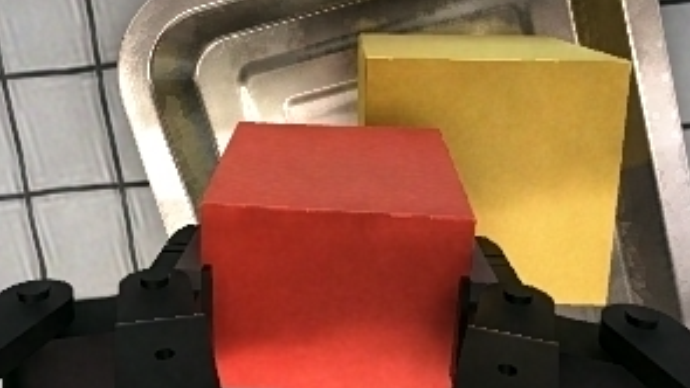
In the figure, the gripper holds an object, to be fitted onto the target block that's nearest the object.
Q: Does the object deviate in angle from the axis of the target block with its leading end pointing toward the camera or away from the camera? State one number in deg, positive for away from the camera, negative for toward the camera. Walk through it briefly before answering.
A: Leading end at (336, 213)
30 mm back along its center line: (334, 276)
If it were straight, that would be at (334, 262)
The difference has a component of 13.8 px away from the camera
At about 4.37 px/mm, that's 13.8 / 4.37 = 3.2 mm
Its tail end leans asin(3.2 / 30) = 6° that way, so its leading end points toward the camera
So: -6

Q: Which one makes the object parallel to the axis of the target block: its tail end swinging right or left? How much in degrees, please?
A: 2 deg right

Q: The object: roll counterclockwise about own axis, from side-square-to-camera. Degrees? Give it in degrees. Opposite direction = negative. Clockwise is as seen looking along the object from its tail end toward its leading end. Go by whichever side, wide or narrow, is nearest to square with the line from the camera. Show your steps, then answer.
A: Across its leading end, its midline runs from (239, 209) to (433, 216)
Square to the camera, that would run from (239, 210) to (433, 215)
So it's rolled about 1° clockwise
So: -1

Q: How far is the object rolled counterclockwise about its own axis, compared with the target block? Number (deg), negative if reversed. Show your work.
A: Across its leading end, its midline runs from (239, 209) to (433, 216)
Matched to the target block, that would run from (239, 211) to (433, 215)
So it's rolled about 1° clockwise
So: -1

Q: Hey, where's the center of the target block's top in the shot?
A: (490, 185)

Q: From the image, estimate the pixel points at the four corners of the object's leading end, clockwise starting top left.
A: (238, 120), (441, 127), (426, 298), (240, 290)

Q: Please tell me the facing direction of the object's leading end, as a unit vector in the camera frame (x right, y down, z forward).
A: [0.03, -0.31, 0.95]

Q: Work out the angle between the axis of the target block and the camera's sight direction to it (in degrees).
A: 22

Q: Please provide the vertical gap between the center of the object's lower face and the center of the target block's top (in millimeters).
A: 8.8

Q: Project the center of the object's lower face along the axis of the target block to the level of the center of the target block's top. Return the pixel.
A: (336, 201)
